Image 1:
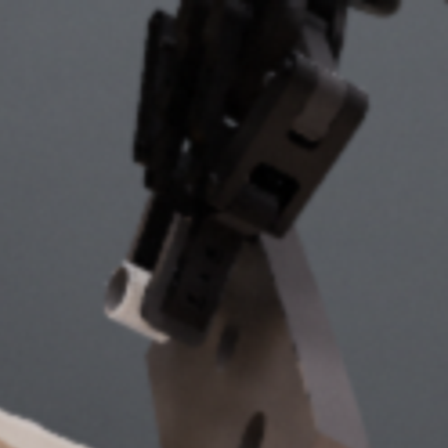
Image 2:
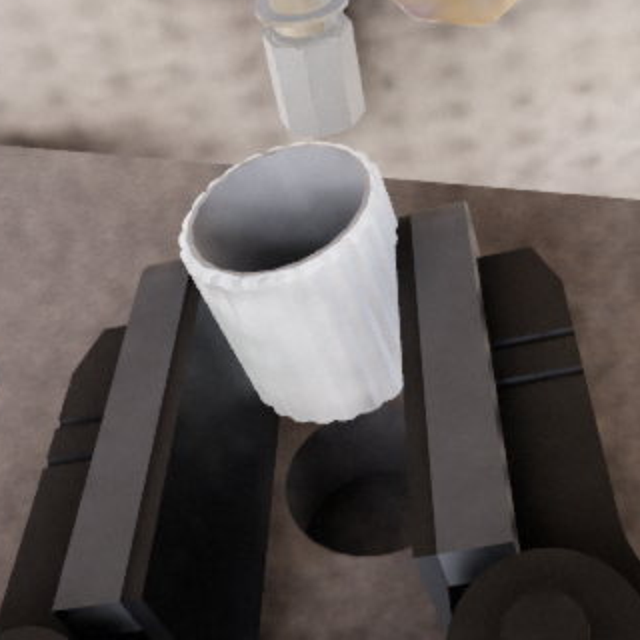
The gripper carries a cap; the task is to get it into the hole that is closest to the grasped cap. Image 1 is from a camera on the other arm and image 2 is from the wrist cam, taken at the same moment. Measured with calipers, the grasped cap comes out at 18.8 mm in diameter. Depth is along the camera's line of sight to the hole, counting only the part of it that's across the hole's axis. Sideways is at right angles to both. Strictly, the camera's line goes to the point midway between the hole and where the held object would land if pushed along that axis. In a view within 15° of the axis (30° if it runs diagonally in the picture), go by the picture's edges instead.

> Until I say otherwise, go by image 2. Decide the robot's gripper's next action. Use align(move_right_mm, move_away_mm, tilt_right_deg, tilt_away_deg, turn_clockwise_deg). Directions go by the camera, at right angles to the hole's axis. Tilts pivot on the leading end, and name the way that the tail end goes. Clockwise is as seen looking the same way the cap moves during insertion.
align(0.2, -0.4, 9, 1, 0)
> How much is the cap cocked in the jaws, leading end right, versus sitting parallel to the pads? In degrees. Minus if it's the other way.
+1
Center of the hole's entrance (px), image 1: (227, 343)
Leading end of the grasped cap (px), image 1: (172, 317)
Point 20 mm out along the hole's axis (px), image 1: (171, 315)
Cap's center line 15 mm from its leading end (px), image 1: (131, 296)
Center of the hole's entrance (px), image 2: (373, 476)
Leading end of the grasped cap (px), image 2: (345, 354)
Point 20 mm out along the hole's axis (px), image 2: (347, 354)
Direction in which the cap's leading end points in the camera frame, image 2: [0.26, 0.73, 0.64]
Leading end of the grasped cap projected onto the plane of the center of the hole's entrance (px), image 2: (370, 474)
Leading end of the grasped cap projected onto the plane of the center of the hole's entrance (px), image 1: (227, 344)
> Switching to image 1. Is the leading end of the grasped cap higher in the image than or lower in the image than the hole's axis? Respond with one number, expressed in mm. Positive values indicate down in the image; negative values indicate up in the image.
+0.3
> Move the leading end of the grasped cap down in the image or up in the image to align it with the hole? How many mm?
0.3 mm up
